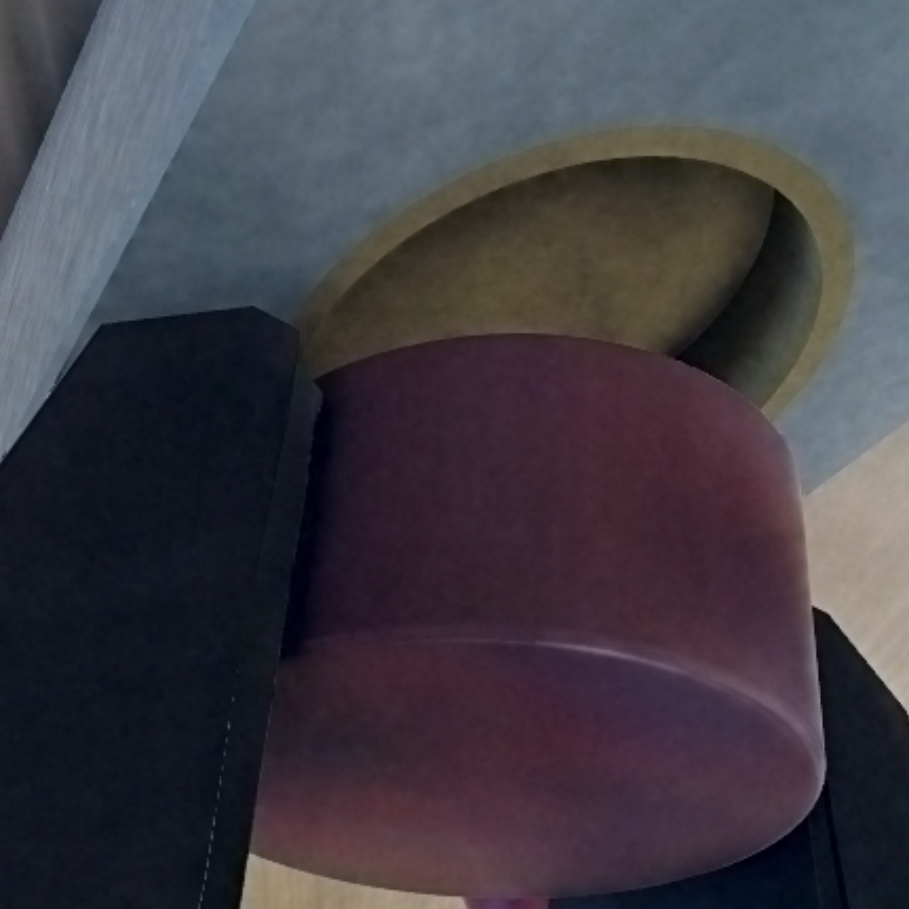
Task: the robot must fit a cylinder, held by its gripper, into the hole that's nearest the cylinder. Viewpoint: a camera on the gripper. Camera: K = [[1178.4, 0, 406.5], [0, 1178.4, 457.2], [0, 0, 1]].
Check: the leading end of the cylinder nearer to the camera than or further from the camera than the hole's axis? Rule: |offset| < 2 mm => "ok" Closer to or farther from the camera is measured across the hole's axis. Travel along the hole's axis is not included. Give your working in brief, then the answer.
Leading end at (485,531), hole at (544,386)
Gap along the axis ≈ 13.1 mm
Pushed straight in, it lands at (455,376)
Its miss has a component of 29.6 px nearer to the camera
Scale that way ≈ 8.89 px/mm
Offset = 29.6 / 8.89 = 3.3 mm
Final answer: Nearer

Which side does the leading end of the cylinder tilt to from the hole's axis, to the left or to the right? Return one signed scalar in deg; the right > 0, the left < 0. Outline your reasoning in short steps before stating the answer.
Leading end at (485,531)
10 mm back along its center line: (471,675)
If it were straight, that would be at (513,674)
The difference has a component of 40.4 px to the left
At about 17.05 px/mm, that's 40.4 / 17.05 = 2.4 mm
Its rear end leans asin(2.4 / 10) = 14° that way, so its leading end points to the right
Final answer: 14

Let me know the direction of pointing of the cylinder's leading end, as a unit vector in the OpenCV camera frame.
[0.12, -0.80, 0.59]
